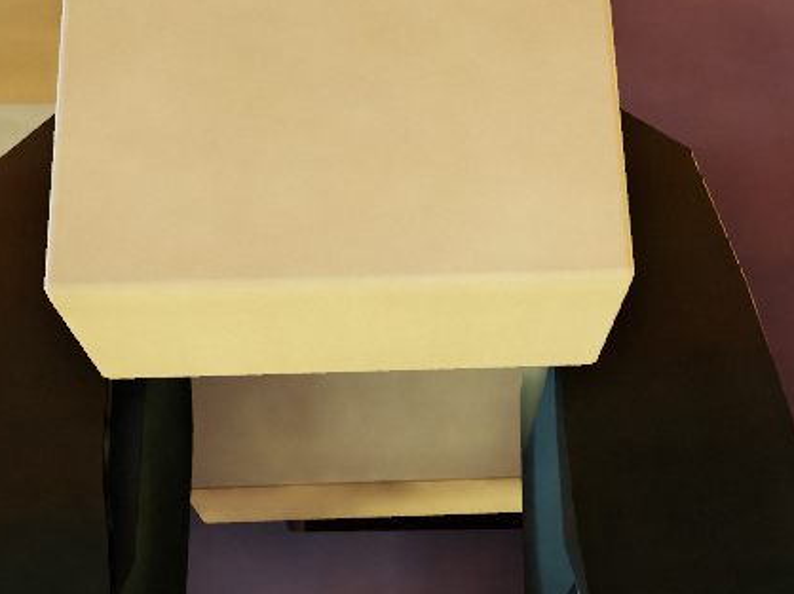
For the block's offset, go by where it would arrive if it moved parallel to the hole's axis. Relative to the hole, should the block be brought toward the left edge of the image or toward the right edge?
It should be brought toward the right edge.

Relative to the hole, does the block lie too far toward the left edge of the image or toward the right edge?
It lies too far toward the left edge.

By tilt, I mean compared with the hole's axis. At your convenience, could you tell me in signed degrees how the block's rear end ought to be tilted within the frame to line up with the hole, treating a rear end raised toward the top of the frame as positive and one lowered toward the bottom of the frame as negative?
-2°

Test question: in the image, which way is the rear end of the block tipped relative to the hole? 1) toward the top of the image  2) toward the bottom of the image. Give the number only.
1

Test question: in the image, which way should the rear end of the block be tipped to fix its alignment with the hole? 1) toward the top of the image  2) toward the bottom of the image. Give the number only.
2
